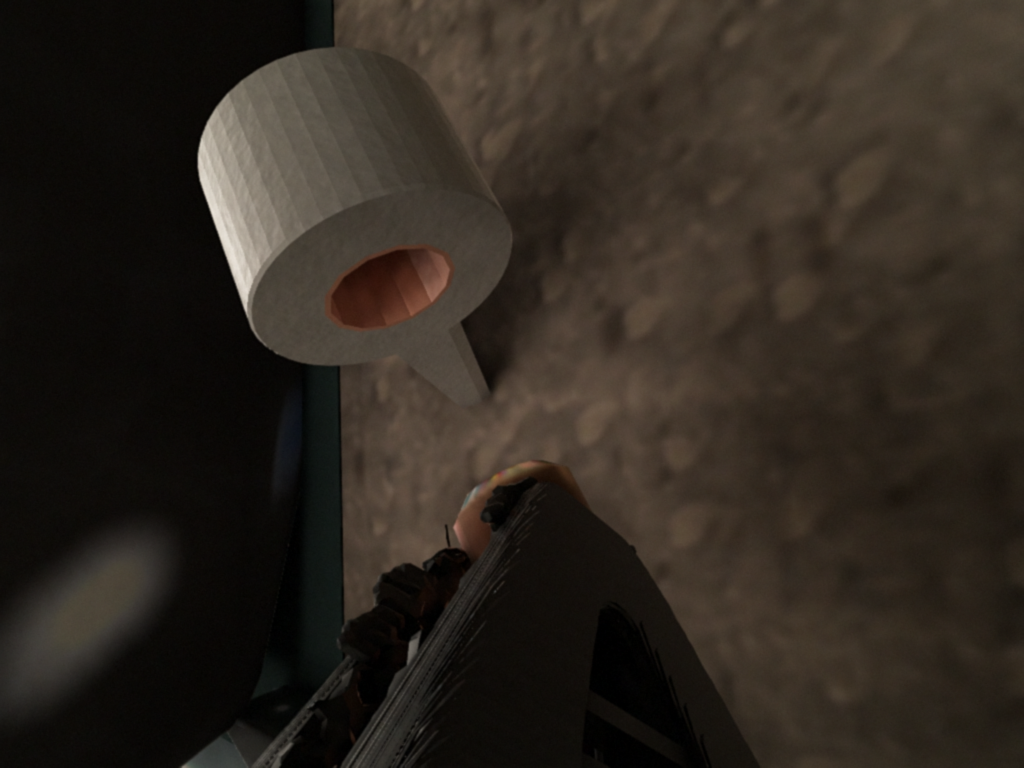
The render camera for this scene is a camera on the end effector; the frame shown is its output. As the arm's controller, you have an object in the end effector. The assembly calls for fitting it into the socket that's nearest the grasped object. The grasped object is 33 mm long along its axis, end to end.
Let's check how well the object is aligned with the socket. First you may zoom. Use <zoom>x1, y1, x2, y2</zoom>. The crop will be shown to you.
<zoom>220, 120, 640, 540</zoom>
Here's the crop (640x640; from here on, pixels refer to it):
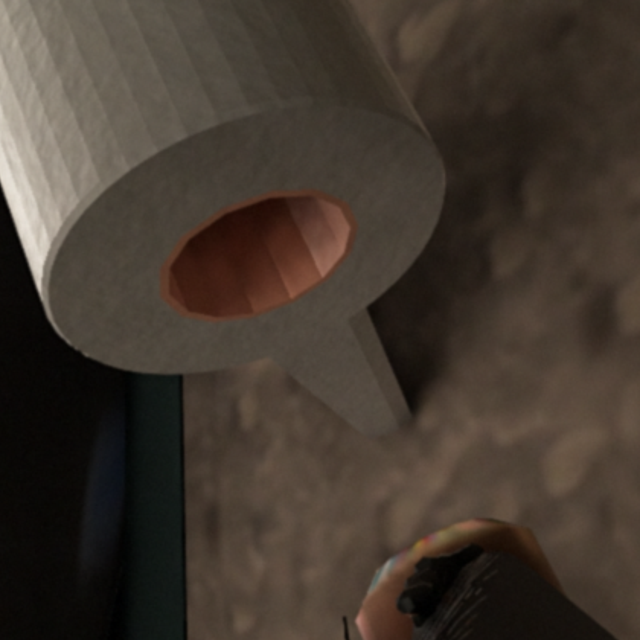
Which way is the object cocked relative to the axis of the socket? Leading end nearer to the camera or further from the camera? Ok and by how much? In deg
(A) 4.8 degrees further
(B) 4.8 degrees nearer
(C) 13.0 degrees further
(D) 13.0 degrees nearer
A
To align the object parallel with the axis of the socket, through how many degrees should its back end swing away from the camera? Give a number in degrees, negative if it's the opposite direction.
+4.8
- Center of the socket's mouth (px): [261, 260]
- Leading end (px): [435, 553]
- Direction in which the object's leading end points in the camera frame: [-0.43, -0.80, 0.42]
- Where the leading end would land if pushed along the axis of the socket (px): [290, 248]
